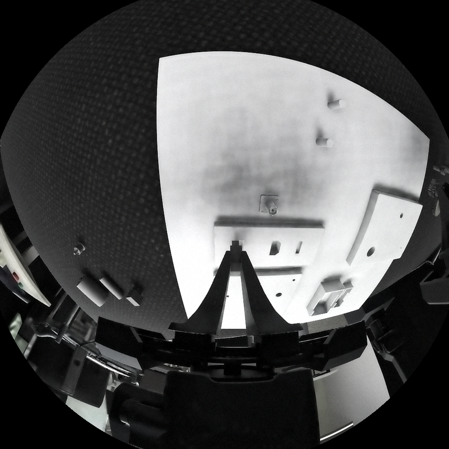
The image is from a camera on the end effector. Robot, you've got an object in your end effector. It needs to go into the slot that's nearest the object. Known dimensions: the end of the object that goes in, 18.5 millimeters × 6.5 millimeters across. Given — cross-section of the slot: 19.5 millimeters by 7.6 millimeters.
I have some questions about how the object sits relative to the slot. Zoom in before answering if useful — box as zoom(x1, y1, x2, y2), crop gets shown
zoom(180, 200, 280, 300)
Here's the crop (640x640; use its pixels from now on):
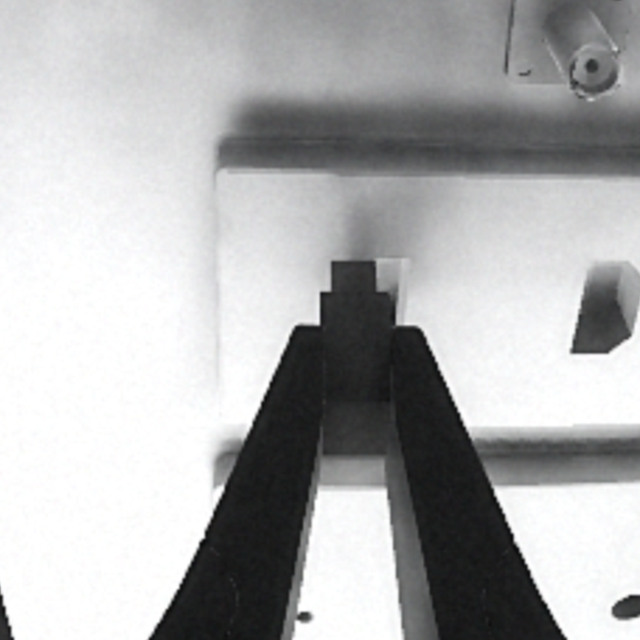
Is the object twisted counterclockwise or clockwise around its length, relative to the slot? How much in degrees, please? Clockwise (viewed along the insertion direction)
counterclockwise, 3°
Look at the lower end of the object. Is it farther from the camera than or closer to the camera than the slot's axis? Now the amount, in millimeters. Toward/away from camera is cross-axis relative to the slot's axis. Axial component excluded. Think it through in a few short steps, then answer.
Leading end at [352, 311], slot at [381, 310]
Gap along the axis ≈ 5.6 mm
Pushed straight in, it lands at [351, 289]
Its miss has a component of 23.2 px closer to the camera
Scale that way ≈ 5.17 px/mm
Offset = 23.2 / 5.17 = 4.5 mm
Answer: closer, 4.5 mm
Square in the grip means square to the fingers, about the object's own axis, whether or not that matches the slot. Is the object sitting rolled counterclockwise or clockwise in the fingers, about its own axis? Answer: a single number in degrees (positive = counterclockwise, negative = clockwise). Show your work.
Across its leading end, its midline runs from [330, 311] to [374, 311]
Square in the fingers, that would run from [330, 310] to [374, 311]
So it's rolled about 2° counterclockwise
Answer: +2
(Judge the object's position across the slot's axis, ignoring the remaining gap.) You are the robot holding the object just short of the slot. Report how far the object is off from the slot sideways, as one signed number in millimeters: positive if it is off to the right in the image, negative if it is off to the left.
-4.5 mm
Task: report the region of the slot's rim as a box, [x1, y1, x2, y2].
[354, 257, 411, 358]
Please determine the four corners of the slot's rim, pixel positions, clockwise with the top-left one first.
[361, 257], [411, 258], [400, 358], [354, 357]
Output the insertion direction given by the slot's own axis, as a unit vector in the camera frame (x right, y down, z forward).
[0.01, -0.48, 0.88]
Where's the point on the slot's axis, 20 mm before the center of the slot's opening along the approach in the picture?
[390, 394]
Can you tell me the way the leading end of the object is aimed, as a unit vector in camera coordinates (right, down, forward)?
[0.03, -0.48, 0.88]
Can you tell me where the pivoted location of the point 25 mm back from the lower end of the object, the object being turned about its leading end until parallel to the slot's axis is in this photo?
[360, 424]
